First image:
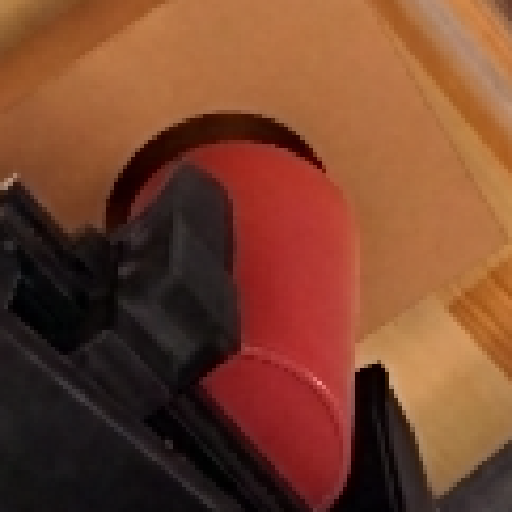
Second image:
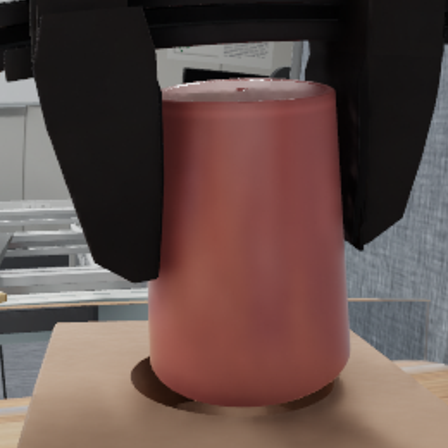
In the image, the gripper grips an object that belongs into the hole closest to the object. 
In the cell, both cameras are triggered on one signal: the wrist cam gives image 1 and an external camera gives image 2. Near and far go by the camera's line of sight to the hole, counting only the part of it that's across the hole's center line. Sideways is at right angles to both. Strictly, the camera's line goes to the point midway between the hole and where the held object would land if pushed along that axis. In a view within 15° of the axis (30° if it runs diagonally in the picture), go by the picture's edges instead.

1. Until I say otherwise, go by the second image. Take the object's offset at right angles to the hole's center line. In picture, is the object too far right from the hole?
Yes
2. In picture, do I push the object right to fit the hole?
No
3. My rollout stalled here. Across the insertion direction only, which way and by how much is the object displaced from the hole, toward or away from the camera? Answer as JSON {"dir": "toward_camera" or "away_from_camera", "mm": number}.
{"dir": "away_from_camera", "mm": 1.6}
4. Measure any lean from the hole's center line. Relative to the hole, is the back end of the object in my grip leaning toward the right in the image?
No
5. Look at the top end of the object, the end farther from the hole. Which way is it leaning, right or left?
Left
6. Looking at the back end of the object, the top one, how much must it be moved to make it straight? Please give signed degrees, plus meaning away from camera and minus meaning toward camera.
+14°
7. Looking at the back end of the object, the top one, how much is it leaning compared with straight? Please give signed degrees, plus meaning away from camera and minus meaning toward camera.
-14°
